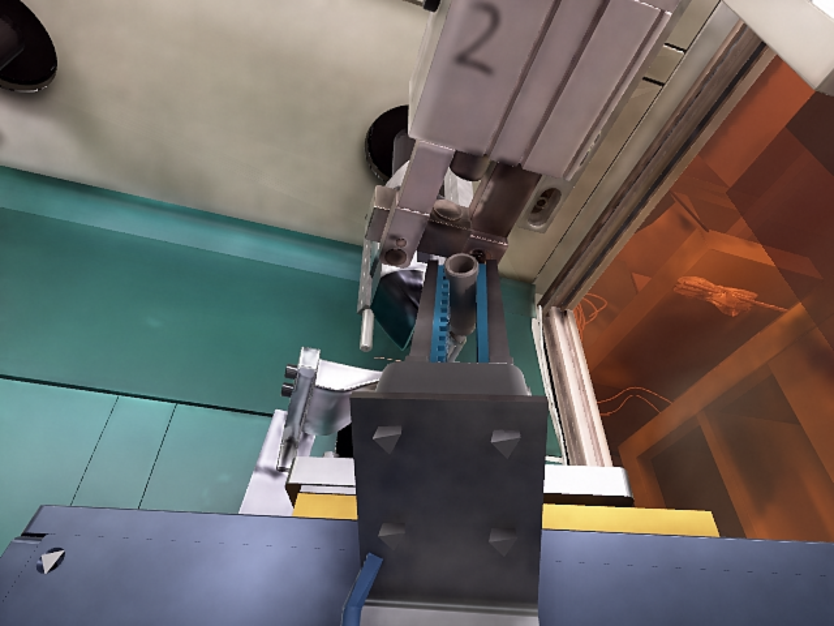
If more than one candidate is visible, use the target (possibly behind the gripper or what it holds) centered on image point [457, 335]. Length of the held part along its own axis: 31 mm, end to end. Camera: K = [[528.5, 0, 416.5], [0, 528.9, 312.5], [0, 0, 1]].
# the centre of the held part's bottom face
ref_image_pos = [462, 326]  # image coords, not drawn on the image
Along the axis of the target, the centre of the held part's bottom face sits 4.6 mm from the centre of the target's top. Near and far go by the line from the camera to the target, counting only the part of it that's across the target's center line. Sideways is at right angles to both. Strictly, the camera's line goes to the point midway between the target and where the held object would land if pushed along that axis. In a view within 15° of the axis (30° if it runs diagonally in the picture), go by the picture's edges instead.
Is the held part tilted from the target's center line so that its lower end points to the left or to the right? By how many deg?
Right, 19.6°
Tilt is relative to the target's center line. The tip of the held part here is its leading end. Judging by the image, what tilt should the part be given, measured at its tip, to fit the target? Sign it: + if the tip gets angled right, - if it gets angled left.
-19.6°
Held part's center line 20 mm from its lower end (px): [461, 287]
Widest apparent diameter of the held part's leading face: 26 px
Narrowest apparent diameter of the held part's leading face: 20 px
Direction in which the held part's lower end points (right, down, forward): [0.08, 0.67, 0.74]
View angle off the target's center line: 43.7°
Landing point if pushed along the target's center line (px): [458, 333]
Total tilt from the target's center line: 21.4°
